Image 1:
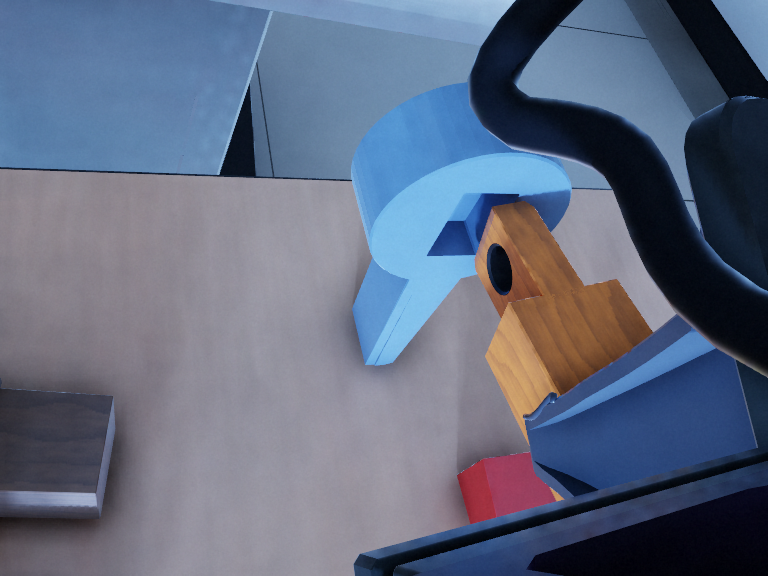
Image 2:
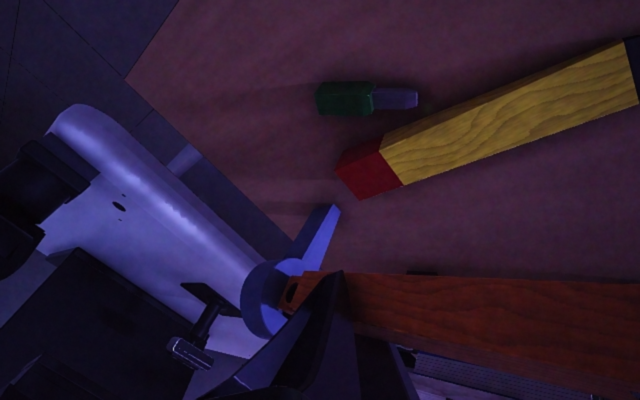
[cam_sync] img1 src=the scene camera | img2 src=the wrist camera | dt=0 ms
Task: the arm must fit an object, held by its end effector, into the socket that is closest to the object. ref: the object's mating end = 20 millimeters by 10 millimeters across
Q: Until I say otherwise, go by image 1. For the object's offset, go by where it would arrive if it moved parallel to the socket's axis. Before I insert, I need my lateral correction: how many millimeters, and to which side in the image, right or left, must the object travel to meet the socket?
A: 6 mm, left
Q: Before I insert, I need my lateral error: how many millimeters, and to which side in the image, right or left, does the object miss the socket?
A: 6 mm, right
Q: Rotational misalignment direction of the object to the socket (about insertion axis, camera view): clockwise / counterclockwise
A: counterclockwise
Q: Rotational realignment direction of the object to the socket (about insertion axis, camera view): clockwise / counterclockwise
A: clockwise
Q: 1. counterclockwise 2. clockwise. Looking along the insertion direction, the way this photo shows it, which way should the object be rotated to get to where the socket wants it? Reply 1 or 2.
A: 2
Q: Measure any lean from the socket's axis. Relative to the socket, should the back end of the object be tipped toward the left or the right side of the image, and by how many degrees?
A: Toward the left side, 8 degrees
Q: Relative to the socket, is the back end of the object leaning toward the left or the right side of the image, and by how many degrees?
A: Toward the right side, 8 degrees
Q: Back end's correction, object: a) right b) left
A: b
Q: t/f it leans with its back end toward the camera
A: true
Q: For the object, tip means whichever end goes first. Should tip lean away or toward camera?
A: toward
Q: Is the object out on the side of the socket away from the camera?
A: Yes
